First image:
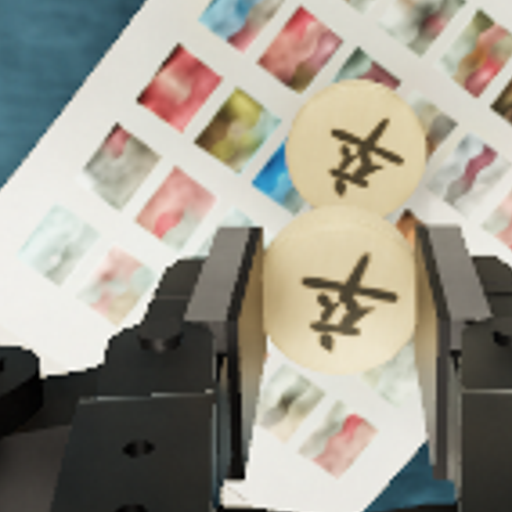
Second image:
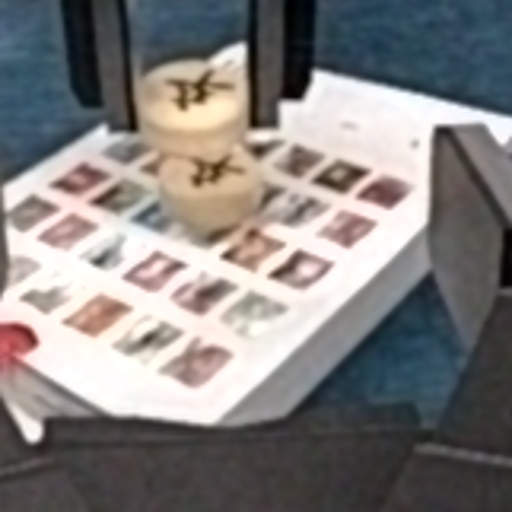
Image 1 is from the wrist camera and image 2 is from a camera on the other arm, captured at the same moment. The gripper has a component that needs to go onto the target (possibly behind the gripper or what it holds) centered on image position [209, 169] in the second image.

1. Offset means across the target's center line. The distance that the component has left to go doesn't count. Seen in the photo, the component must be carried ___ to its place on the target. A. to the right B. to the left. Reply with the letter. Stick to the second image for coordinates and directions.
A
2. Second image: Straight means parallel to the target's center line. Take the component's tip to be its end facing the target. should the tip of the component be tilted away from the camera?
no
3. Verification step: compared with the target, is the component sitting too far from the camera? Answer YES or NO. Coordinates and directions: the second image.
NO
